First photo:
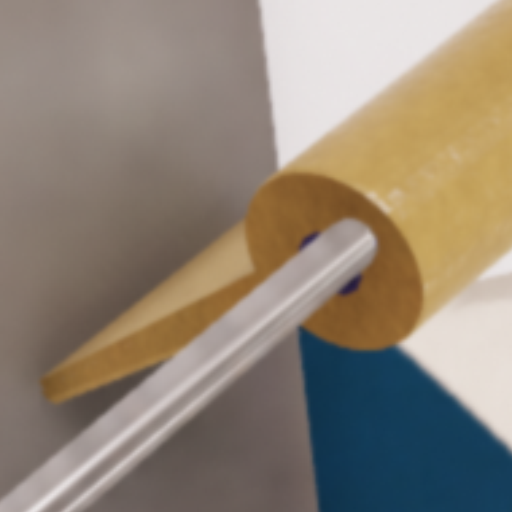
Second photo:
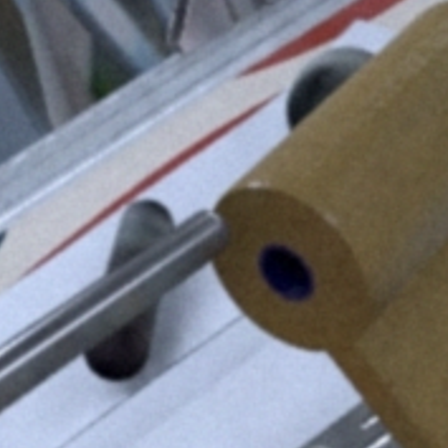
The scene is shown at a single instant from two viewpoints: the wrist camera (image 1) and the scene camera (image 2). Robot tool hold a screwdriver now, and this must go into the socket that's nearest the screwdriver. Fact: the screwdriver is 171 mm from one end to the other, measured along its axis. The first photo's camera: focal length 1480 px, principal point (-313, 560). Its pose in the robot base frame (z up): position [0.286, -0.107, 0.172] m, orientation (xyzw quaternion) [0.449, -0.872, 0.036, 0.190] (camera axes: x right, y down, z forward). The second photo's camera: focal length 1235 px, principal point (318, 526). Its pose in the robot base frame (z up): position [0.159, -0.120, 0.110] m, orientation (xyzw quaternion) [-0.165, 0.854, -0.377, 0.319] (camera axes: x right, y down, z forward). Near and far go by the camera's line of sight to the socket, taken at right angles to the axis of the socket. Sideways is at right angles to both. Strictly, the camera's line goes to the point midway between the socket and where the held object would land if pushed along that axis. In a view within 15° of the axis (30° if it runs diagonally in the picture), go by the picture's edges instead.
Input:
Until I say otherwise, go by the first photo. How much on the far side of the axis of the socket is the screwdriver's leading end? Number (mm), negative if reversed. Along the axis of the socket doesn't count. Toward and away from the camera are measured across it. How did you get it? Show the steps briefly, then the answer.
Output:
The first photo: leading end at (358, 238), socket at (329, 264)
The second photo: leading end at (216, 228), socket at (286, 273)
Let g be the gap along the axis, d the offset away from the first photo's camera, and s the offset downward in the first photo
s ≈ -0.2 mm
In the first photo it looks -2.9 mm out along the axis: 0.78 g + 0.62 d = -2.9
In the second photo it looks -7.3 mm across the axis (right is positive): 1.0 d + 0.03 s = -7.3
Solving: g = 2.1 mm, d = -7.3 mm
Answer: -7.3
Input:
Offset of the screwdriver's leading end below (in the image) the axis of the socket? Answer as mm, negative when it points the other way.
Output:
-0.2
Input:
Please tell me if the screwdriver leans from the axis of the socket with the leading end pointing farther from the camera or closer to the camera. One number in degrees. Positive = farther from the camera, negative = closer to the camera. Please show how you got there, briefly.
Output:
If it were straight, the screwdriver would be seen about 50° from end-on
It's seen about 44° from end-on
Its tail end leans 50 - 44 = 6° closer to the camera, so its leading end points farther from the camera
Answer: 6
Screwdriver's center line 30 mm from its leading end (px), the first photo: (121, 438)
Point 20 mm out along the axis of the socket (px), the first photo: (170, 394)
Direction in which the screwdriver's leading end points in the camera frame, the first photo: [0.75, -0.57, 0.34]
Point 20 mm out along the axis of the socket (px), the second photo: (158, 403)
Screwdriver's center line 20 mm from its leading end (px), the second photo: (62, 335)
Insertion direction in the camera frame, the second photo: [0.52, -0.66, 0.54]
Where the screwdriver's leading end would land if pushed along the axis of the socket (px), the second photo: (229, 215)
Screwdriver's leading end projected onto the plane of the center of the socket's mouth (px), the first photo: (375, 224)
